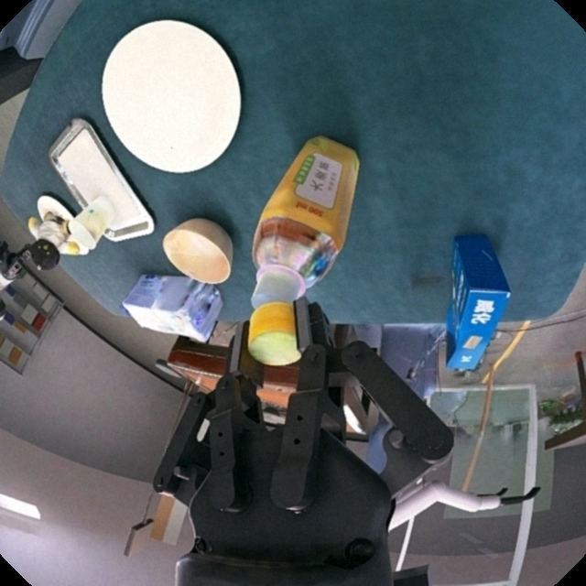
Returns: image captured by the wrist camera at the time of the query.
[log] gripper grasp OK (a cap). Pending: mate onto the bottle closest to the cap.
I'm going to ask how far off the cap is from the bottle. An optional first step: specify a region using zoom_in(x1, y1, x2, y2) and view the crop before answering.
zoom_in(210, 270, 340, 400)
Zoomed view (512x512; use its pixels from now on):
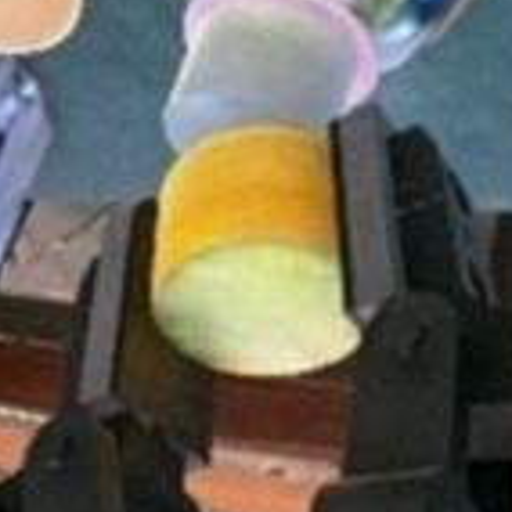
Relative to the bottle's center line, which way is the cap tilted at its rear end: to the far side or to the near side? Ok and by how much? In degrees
18° to the near side
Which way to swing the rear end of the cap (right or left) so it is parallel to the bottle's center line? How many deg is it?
13° left
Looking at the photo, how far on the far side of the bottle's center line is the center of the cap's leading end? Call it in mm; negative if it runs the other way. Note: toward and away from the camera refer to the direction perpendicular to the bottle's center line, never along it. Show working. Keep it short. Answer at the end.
Leading end at [268, 204], bottle at [243, 147]
Gap along the axis ≈ 10.3 mm
Pushed straight on, it lands at [286, 148]
Its miss has a component of 13.0 px to the near side
Scale that way ≈ 3.26 px/mm
Offset = 13.0 / 3.26 = 4.0 mm
Final answer: -4.0
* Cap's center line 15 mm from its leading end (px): [268, 281]
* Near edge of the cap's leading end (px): [288, 125]
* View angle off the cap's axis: 46°
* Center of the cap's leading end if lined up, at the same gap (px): [223, 201]
